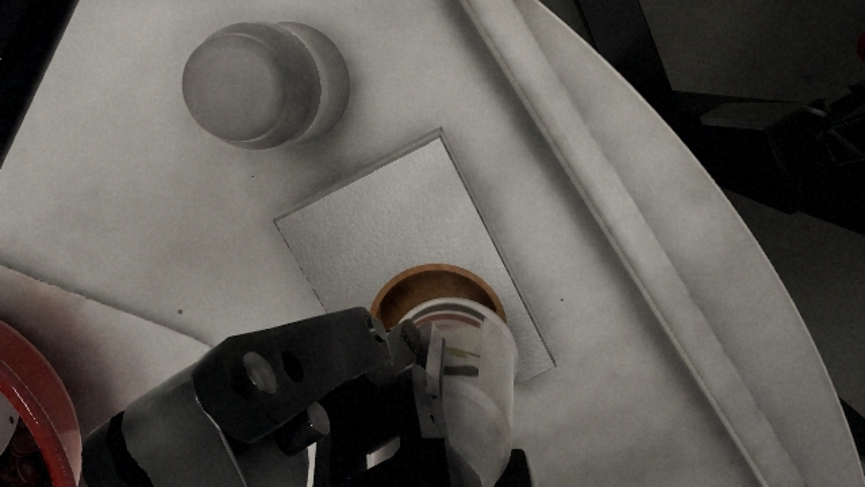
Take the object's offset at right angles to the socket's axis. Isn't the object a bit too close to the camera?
No
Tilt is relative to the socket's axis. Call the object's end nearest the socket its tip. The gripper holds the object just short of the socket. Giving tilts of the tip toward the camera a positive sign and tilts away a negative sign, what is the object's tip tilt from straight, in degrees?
+2.7°
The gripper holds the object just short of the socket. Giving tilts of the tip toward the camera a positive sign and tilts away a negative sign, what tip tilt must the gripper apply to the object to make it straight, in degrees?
-2.7°
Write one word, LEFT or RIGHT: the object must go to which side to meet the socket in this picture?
LEFT
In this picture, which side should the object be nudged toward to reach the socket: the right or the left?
It should be nudged toward the left.
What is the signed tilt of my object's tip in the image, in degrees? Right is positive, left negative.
4.5°
